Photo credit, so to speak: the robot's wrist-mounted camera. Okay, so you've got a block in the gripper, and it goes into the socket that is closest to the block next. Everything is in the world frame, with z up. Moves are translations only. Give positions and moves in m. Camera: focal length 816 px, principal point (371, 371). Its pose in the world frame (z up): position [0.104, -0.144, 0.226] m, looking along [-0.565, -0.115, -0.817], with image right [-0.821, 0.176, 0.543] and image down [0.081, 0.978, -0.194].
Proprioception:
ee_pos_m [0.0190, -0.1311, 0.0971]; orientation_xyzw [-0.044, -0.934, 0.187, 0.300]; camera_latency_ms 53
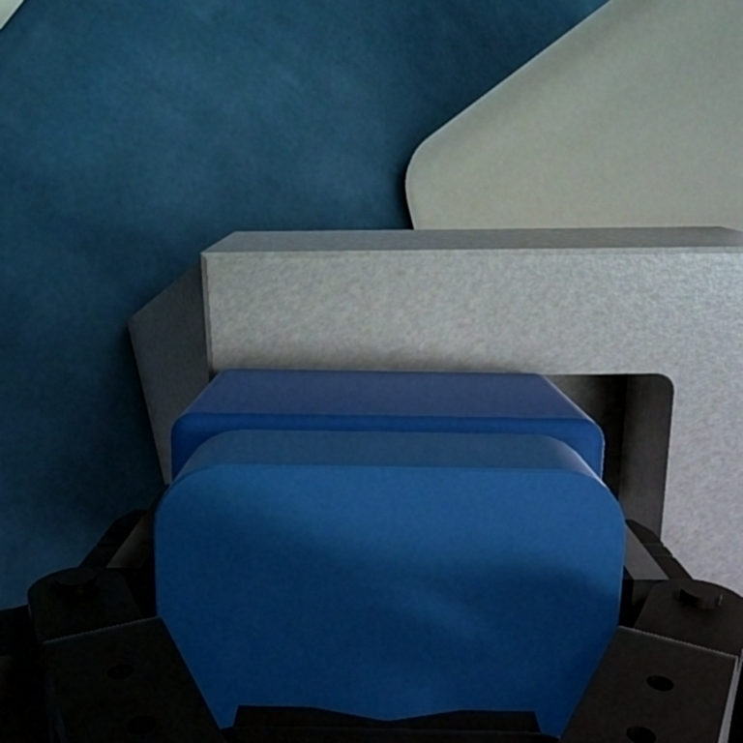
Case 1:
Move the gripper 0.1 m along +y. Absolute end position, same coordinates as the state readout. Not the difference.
[0.0190, -0.0311, 0.0971]
